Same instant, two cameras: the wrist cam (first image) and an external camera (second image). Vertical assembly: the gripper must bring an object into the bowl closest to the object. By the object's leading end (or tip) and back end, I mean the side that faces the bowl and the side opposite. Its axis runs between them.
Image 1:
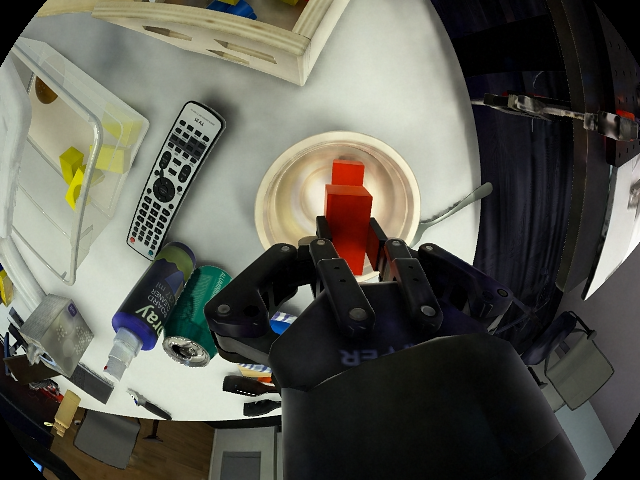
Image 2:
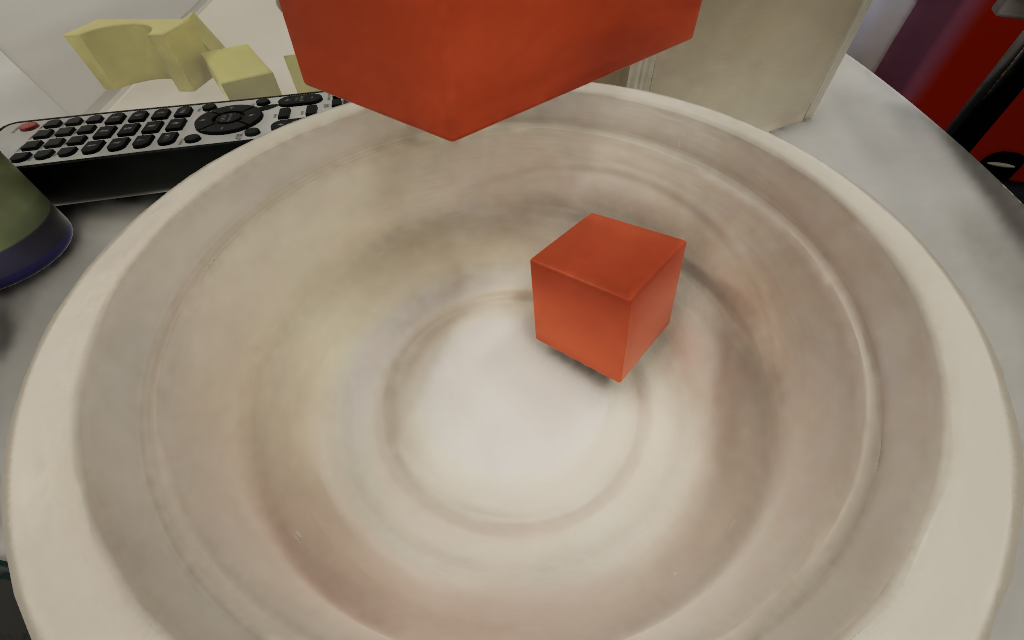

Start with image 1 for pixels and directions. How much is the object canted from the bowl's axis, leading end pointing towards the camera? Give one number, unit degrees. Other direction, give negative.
-5

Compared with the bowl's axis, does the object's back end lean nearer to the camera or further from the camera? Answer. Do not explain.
Nearer

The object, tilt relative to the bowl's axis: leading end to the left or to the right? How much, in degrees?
1° right

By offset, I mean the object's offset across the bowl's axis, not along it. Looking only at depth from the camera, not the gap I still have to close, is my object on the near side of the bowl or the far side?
It's on the near side.

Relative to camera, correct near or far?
Far

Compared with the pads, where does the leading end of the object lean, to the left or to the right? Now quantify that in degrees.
3° right
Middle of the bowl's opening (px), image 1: [340, 219]
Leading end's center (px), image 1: [341, 222]
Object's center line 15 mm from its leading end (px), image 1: [344, 230]
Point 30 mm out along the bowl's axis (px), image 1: [345, 235]
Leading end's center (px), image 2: [525, 59]
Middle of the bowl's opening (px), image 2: [507, 239]
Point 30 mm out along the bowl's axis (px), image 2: [502, 67]
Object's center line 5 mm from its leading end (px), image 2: [525, 21]
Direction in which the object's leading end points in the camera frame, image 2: [0.00, 0.70, 0.71]
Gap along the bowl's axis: 27.7 mm
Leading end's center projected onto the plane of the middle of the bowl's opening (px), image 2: [523, 208]
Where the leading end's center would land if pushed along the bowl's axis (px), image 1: [337, 209]

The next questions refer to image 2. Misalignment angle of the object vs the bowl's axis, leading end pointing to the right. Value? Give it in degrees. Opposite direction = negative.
-1
